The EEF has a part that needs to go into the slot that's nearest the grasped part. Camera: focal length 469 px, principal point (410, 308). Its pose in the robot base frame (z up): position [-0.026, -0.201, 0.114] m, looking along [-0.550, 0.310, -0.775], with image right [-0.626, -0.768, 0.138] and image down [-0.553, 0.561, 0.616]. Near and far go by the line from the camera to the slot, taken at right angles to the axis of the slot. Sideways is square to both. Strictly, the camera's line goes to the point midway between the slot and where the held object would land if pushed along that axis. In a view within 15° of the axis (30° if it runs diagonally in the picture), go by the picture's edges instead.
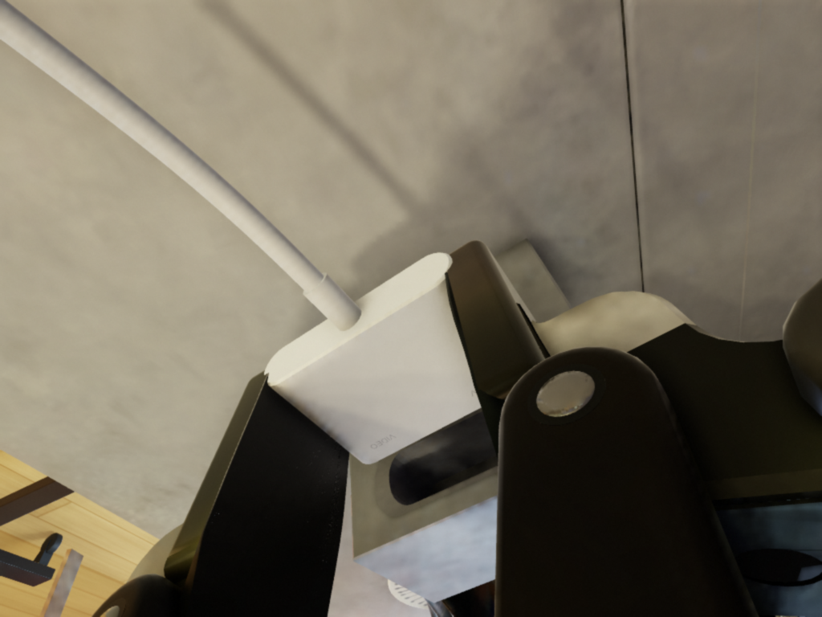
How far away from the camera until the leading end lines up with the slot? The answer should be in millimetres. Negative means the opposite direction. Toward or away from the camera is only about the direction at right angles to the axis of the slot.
+3
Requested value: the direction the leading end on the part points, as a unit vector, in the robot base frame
[-0.99, 0.09, 0.05]
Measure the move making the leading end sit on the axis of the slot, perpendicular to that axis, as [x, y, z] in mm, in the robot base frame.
[0.2, 1.6, -2.6]
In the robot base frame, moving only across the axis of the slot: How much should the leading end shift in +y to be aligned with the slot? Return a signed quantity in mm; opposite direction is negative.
+2
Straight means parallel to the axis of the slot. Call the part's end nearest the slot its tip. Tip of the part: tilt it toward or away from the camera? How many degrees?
Away, 3.8°
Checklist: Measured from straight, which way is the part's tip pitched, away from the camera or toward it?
The tip is pitched 3.8° toward the camera.
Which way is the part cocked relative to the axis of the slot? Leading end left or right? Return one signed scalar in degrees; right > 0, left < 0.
+0.8
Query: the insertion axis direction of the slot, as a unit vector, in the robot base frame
[-0.99, 0.13, 0.00]
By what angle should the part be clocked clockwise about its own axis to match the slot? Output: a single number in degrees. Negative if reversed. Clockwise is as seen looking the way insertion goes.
-0.3
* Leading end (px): (439, 412)
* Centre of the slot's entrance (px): (470, 446)
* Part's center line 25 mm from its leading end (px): (357, 331)
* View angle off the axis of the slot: 37.3 degrees
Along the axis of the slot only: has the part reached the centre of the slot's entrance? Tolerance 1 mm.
No
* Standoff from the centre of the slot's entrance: 18 mm
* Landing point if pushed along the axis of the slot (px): (479, 453)
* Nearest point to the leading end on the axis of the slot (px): (430, 405)
